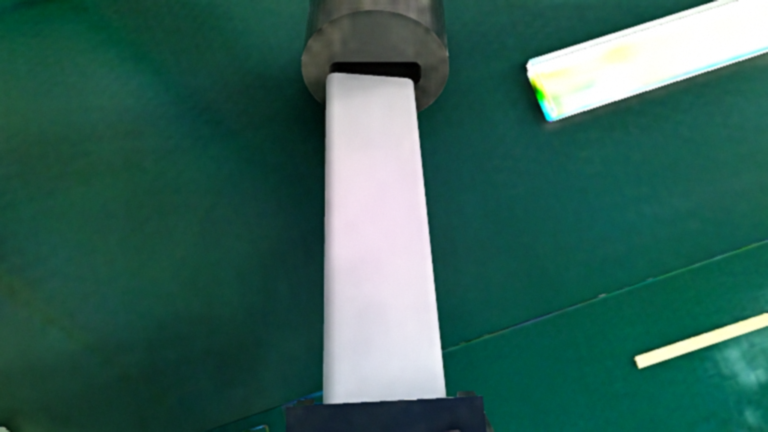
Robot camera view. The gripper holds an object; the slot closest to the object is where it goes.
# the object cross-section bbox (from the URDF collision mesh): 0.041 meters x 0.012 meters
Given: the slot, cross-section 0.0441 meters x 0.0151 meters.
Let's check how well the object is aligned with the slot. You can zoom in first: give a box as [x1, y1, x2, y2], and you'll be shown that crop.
[240, 0, 640, 400]
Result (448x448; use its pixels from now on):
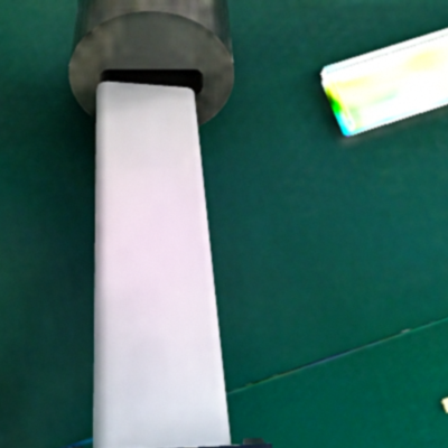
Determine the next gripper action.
Tilt the object's rear end 3 deg left, pivoting on its leading end. Turn it 9 deg counterclockwise, as seen from its rear end. Move the object 2.4 mm right. Then push it straight in.
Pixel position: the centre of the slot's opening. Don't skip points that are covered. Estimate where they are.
(151, 82)
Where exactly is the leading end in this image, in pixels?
(145, 94)
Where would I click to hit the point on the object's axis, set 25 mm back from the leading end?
(147, 141)
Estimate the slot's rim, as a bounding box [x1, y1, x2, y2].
[99, 69, 203, 95]
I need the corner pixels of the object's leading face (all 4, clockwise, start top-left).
(97, 80), (196, 88), (190, 108), (95, 101)
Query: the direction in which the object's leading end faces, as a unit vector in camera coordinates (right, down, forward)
[-0.05, -0.87, 0.49]
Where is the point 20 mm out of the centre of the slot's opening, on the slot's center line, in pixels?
(150, 117)
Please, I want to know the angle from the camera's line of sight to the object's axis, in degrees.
46
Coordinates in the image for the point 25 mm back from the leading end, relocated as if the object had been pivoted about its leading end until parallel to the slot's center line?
(144, 140)
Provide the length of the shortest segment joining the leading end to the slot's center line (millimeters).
2.4
